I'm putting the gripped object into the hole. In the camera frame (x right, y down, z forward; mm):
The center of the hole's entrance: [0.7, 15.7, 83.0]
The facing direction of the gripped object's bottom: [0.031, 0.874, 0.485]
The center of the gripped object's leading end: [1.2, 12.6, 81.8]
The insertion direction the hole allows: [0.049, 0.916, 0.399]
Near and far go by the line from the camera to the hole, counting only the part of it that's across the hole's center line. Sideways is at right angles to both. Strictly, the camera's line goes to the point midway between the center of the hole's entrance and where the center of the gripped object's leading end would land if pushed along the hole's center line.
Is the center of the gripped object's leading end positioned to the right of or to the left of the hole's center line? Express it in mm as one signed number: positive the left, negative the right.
-1
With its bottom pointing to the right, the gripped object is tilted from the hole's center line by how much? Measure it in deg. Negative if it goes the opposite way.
-1
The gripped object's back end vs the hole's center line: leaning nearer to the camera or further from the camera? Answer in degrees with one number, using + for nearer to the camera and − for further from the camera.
5
